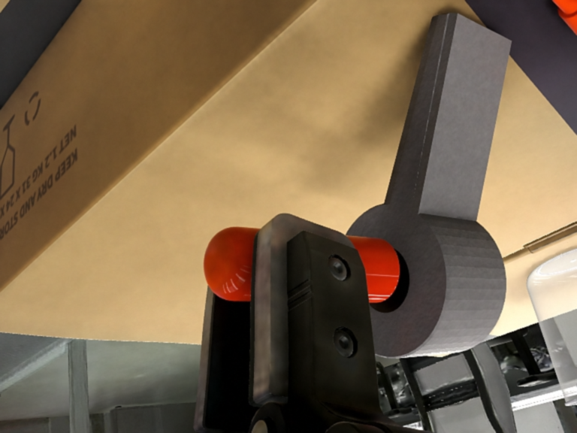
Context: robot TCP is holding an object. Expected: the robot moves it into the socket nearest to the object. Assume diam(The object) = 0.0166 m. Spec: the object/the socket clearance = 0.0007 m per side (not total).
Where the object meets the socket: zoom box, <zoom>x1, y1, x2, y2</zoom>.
<zoom>220, 100, 540, 420</zoom>
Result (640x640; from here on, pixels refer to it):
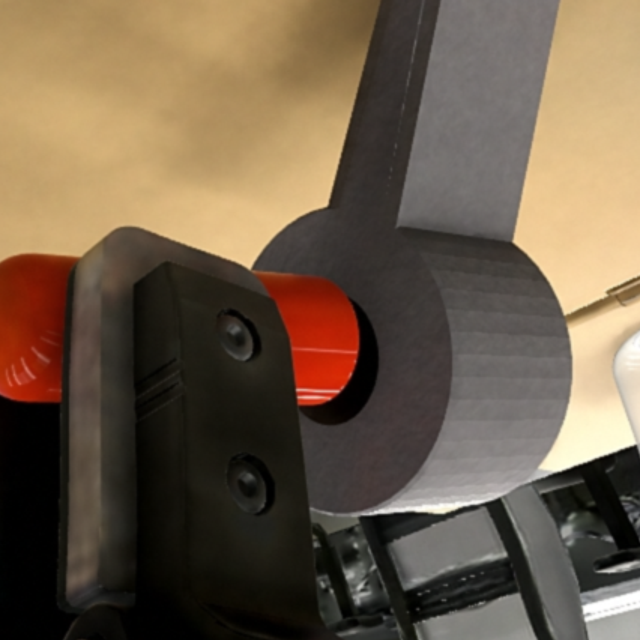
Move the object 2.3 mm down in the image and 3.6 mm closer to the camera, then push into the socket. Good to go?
Not yet. That move goes the wrong way. Move the object 2.3 mm down in the image and 3.6 mm farther from the camera. Then guide it straight in.
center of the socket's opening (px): (327, 357)
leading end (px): (313, 340)
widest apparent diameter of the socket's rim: 134 px
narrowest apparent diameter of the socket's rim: 97 px
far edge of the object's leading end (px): (270, 338)
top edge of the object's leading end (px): (315, 276)
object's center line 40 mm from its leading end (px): (47, 327)
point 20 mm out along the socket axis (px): (215, 354)
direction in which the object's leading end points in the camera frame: [0.82, 0.09, 0.56]
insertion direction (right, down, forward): [0.81, 0.09, 0.58]
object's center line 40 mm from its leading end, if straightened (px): (50, 327)
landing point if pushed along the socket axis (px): (347, 341)
